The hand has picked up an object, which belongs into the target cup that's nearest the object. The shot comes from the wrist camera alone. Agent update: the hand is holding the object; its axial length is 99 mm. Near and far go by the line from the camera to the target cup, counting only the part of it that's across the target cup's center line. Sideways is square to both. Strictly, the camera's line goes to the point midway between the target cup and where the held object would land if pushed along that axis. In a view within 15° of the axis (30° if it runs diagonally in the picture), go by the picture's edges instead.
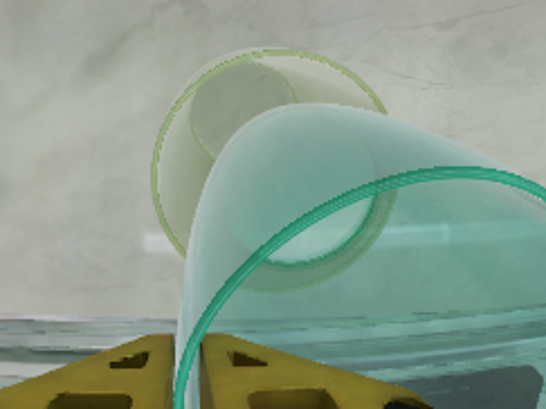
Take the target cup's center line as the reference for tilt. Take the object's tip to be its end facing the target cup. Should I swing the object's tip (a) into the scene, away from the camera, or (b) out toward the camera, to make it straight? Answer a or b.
a

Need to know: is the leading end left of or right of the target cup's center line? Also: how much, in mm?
3.2 mm right

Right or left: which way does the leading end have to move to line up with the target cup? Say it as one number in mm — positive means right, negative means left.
-3.2

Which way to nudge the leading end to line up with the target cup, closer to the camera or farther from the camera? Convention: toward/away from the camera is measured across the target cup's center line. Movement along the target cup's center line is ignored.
closer

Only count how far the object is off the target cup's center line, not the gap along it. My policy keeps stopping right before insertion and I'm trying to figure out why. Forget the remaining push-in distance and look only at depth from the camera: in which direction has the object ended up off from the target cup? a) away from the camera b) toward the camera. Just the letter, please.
a
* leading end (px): [296, 186]
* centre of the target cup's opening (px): [279, 179]
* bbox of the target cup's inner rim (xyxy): [157, 55, 395, 288]
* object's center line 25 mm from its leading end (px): [314, 218]
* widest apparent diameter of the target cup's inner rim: 242 px
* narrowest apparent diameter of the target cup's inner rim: 228 px
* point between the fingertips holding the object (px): [186, 356]
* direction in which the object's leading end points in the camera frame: [0.01, -0.30, 0.95]
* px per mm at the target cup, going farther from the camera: 3.1
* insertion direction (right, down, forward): [0.03, -0.25, 0.97]
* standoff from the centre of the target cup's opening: 2.9 mm
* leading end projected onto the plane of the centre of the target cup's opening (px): [294, 184]
